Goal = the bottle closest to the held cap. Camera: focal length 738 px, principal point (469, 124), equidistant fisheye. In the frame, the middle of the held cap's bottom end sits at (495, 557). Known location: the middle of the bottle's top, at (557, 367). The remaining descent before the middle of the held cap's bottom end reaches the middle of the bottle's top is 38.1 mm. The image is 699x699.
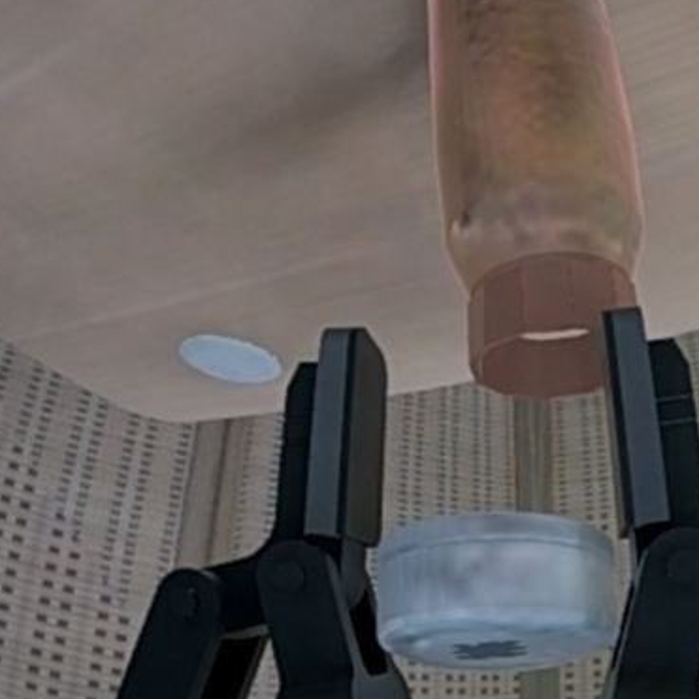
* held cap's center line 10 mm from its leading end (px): (495, 609)
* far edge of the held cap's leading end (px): (500, 592)
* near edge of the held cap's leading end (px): (487, 510)
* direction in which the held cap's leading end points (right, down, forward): [0.01, -0.58, 0.81]
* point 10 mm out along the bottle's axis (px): (560, 413)
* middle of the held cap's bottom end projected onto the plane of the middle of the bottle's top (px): (492, 364)
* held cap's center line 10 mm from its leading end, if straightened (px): (495, 611)
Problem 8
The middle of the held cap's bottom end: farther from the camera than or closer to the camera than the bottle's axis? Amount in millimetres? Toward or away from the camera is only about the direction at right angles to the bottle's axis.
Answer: 2.6 mm closer
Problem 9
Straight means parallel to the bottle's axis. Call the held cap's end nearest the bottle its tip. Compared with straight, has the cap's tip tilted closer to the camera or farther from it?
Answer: Farther from the camera.
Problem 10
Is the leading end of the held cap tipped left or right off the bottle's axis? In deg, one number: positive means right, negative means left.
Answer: -1
